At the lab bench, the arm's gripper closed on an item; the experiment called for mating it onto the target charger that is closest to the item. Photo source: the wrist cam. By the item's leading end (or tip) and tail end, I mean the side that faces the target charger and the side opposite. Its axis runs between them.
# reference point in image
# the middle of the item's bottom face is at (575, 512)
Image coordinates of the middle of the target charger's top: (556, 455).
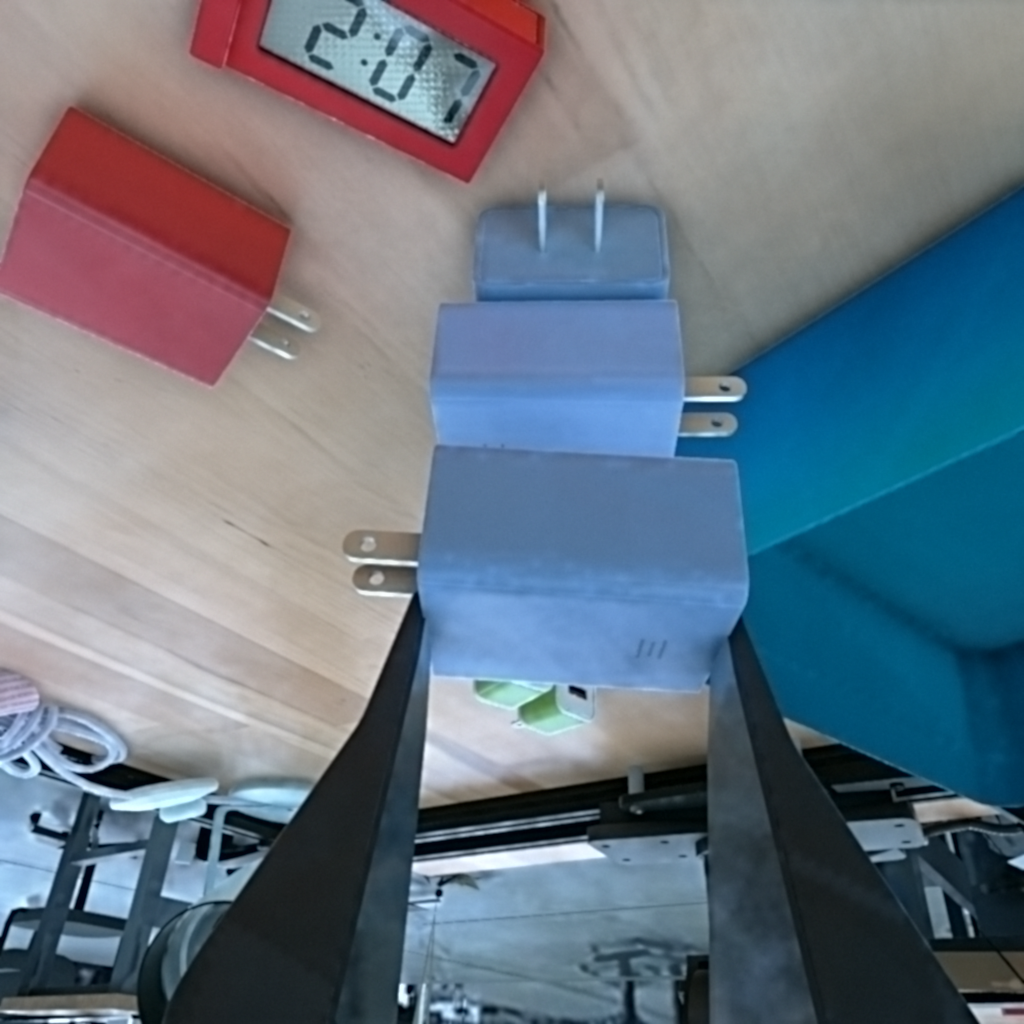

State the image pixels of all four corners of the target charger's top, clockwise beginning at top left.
(427, 393), (686, 392), (666, 508), (449, 506)

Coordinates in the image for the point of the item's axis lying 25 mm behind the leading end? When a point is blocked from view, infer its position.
(573, 625)

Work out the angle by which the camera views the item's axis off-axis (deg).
56°

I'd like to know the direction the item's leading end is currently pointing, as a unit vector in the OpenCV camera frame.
[0.06, -0.83, 0.55]

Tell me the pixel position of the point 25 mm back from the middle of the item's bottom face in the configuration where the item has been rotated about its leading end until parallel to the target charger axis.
(575, 624)

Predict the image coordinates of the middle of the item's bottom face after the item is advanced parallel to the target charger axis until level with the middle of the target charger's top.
(575, 415)

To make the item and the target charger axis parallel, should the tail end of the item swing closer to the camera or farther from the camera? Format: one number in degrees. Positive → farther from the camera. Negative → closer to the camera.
-1

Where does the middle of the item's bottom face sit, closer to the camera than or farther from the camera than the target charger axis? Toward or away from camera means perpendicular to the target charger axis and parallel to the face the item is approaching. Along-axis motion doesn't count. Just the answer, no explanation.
closer

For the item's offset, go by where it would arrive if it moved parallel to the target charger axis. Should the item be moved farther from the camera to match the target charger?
Yes

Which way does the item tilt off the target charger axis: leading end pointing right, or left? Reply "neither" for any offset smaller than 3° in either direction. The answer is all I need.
neither

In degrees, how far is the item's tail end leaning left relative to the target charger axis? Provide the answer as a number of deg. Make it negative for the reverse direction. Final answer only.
1

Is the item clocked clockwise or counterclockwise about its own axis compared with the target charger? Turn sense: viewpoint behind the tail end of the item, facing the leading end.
clockwise

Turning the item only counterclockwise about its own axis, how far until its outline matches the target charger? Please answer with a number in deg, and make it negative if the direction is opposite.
4
